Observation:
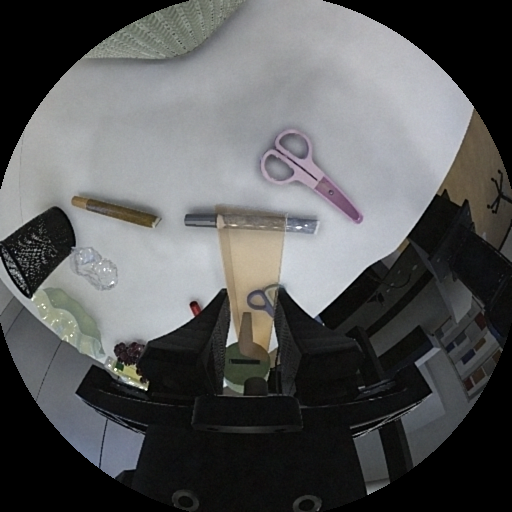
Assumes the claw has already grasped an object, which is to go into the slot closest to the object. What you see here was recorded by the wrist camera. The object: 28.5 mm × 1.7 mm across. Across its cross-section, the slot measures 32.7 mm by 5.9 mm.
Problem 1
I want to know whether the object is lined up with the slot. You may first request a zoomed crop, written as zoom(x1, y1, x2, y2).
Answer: zoom(190, 250, 320, 380)
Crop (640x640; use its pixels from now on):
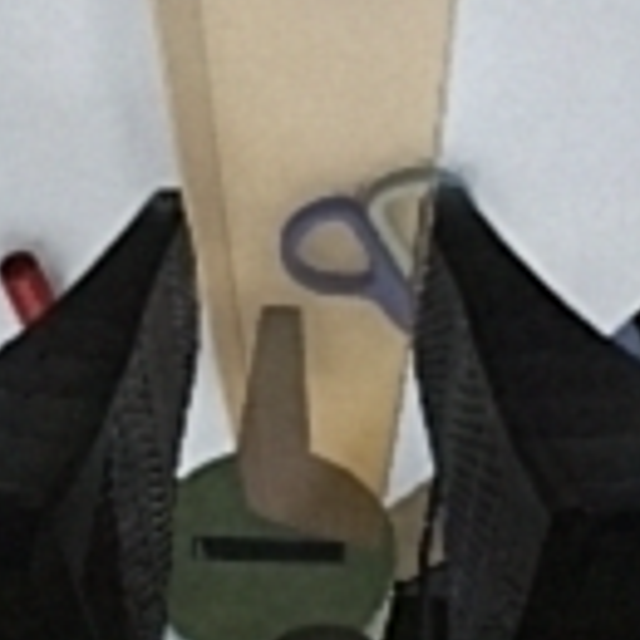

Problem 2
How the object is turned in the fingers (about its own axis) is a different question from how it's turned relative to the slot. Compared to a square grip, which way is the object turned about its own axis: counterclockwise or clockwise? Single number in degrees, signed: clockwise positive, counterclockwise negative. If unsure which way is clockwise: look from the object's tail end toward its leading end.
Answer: 19

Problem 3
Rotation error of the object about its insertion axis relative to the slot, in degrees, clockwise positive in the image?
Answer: +18

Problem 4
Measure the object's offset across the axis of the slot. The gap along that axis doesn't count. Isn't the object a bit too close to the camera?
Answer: Yes

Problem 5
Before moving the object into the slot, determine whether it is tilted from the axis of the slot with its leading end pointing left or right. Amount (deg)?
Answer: 1 degree right

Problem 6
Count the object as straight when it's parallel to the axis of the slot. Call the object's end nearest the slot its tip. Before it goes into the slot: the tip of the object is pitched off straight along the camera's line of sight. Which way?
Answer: Away from the lens
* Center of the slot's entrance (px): [268, 550]
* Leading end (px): [312, 528]
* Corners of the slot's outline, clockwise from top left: [199, 536], [339, 540], [339, 563], [197, 558]

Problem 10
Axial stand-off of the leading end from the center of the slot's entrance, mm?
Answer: Unclear at this size: about 14 to 36 mm. A closer look would settle it.
